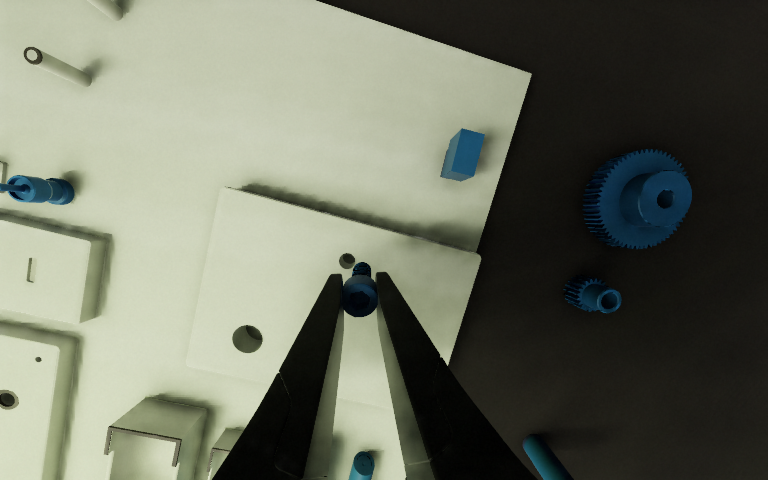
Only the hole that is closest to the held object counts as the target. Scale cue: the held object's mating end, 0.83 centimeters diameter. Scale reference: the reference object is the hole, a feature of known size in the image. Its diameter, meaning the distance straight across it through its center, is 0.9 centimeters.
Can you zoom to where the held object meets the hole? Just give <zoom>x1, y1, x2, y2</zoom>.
<zoom>300, 220, 400, 320</zoom>
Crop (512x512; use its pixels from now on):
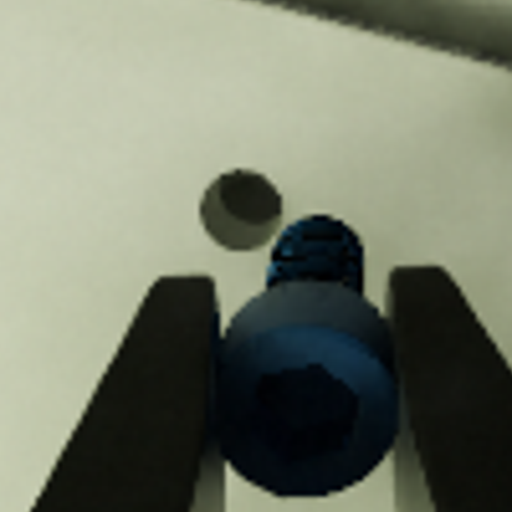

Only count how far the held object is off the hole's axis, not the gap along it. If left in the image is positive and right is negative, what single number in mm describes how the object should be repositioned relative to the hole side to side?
+10 mm

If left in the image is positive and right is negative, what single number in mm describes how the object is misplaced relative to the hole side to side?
-10 mm

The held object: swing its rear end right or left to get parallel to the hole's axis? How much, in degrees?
0.8° left

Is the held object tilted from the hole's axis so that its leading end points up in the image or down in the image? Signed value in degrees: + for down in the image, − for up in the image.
-8.0

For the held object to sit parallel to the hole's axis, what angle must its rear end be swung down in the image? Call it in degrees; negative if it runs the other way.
-8.0

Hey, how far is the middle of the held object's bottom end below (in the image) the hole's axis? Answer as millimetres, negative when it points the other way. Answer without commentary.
-1
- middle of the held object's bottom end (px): [318, 256]
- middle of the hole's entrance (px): [242, 210]
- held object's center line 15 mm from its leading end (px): [311, 328]
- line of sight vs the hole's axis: 13.2°
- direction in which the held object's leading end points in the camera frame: [-0.06, -0.24, 0.97]
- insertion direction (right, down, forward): [-0.05, -0.11, 0.99]

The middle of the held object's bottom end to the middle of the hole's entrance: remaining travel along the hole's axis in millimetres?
Hard to tell when looking along the axis: roughly 20 to 34 mm. A look from the side would settle it.
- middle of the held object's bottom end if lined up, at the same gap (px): [211, 263]
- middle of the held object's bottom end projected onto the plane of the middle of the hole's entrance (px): [328, 204]
